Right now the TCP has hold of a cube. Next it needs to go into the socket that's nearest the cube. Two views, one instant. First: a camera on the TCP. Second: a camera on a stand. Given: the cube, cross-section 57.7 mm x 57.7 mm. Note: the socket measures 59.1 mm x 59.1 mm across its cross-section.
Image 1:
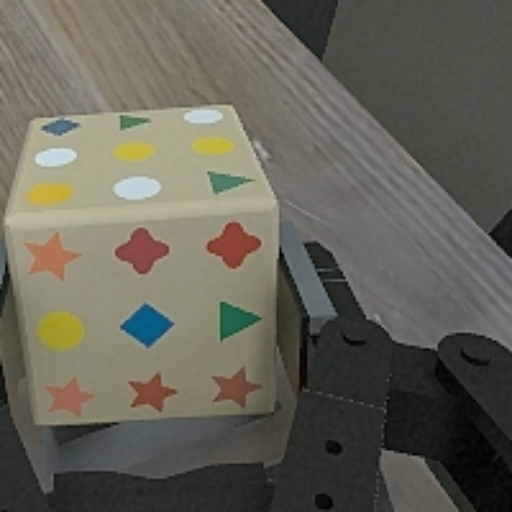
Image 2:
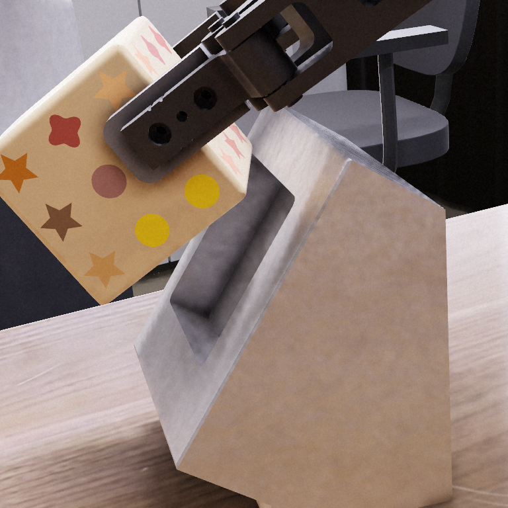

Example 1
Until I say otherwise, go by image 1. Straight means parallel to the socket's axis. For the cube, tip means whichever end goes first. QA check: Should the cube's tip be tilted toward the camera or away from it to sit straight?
The tip should be tilted 22° toward the camera.
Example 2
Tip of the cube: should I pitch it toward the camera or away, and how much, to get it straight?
Toward, 22°
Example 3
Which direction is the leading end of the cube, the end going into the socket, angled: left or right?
left
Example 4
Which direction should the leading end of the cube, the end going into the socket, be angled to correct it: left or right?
right
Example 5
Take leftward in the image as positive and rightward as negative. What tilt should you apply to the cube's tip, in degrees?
-10°
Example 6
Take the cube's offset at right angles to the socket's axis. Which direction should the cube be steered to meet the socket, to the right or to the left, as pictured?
It should be steered to the left.
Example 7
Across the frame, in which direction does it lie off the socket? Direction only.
right
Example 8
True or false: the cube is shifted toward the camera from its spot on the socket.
True
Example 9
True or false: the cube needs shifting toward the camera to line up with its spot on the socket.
False
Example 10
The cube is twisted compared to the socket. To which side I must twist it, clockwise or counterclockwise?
Counterclockwise
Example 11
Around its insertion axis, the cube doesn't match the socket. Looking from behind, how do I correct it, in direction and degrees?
Counter-clockwise by 11°
